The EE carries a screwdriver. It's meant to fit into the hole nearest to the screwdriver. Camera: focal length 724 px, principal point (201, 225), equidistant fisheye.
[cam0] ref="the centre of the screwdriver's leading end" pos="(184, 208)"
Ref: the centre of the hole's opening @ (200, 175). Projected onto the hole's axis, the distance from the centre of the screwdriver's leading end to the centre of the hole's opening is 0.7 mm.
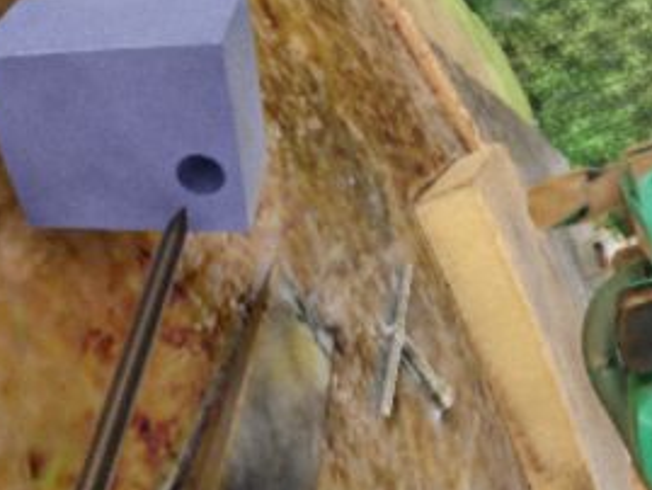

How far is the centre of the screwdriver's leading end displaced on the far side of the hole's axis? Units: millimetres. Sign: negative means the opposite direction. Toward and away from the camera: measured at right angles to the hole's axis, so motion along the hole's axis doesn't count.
+11

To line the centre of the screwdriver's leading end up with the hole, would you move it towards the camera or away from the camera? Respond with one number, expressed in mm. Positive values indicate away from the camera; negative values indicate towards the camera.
-11
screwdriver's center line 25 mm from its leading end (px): (158, 285)
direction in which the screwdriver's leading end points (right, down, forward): [0.20, -0.67, 0.72]
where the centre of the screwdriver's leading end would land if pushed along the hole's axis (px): (184, 206)
